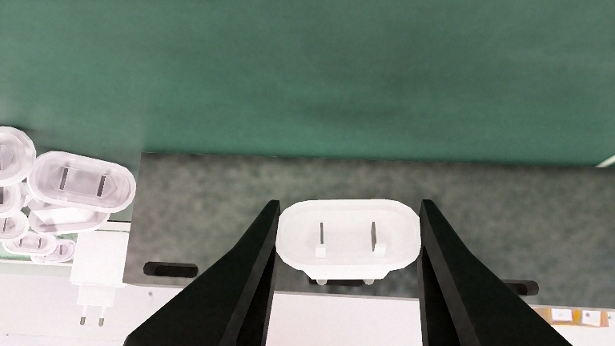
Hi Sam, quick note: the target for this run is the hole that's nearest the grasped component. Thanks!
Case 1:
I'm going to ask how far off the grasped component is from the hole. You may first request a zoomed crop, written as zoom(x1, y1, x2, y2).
zoom(250, 196, 400, 346)
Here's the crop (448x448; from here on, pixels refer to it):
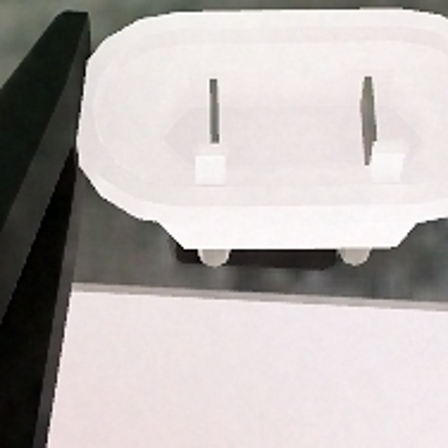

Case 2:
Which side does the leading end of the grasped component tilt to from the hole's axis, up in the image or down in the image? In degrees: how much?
Down, 19 degrees

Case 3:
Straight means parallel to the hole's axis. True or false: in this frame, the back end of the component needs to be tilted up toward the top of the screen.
False
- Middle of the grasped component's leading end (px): [283, 256]

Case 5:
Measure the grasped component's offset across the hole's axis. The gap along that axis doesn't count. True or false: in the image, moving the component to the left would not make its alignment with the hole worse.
True

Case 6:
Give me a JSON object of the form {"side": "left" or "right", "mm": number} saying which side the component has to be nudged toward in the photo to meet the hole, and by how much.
{"side": "left", "mm": 4.0}

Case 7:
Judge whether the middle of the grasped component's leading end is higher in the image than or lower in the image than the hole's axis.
Lower
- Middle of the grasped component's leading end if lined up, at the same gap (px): [251, 235]
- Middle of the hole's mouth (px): [253, 244]

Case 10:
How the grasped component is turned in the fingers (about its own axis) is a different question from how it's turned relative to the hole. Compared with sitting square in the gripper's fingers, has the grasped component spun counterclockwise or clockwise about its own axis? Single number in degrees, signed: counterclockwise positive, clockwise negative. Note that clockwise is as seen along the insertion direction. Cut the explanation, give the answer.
4
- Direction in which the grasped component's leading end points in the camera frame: [0.03, 0.58, 0.82]

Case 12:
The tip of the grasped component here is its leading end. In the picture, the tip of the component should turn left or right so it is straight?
right

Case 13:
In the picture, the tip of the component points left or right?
left

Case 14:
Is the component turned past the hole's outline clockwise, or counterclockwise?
counterclockwise

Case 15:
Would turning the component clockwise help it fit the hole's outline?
Yes.
